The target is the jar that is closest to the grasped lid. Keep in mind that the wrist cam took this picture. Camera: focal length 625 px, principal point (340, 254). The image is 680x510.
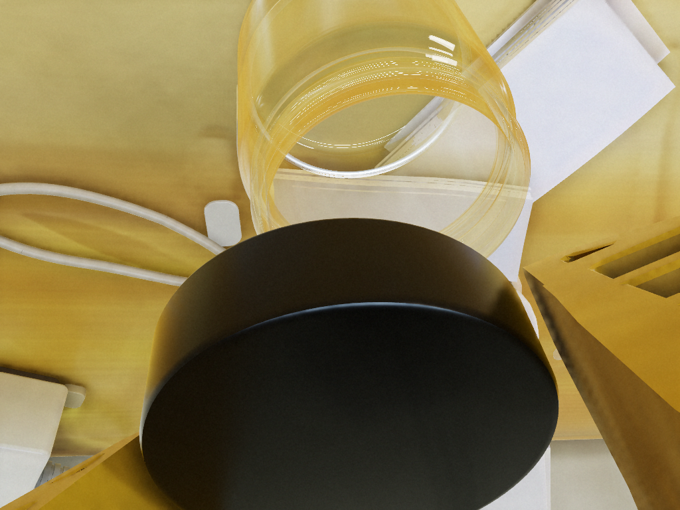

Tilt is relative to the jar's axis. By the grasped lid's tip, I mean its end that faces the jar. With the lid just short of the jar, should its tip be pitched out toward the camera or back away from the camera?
Out toward the camera
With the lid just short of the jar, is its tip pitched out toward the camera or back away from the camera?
Back away from the camera
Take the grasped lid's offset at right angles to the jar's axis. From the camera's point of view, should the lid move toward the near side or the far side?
Toward the near side.
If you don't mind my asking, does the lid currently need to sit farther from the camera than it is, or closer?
closer
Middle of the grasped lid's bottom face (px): (343, 361)
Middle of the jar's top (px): (394, 208)
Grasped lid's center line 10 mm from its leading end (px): (352, 425)
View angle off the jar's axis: 41°
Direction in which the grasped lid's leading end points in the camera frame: [-0.10, -0.65, 0.76]
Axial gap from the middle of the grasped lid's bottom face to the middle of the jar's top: 25.7 mm
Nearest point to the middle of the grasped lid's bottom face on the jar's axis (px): (430, 331)
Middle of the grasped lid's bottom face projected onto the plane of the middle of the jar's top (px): (324, 235)
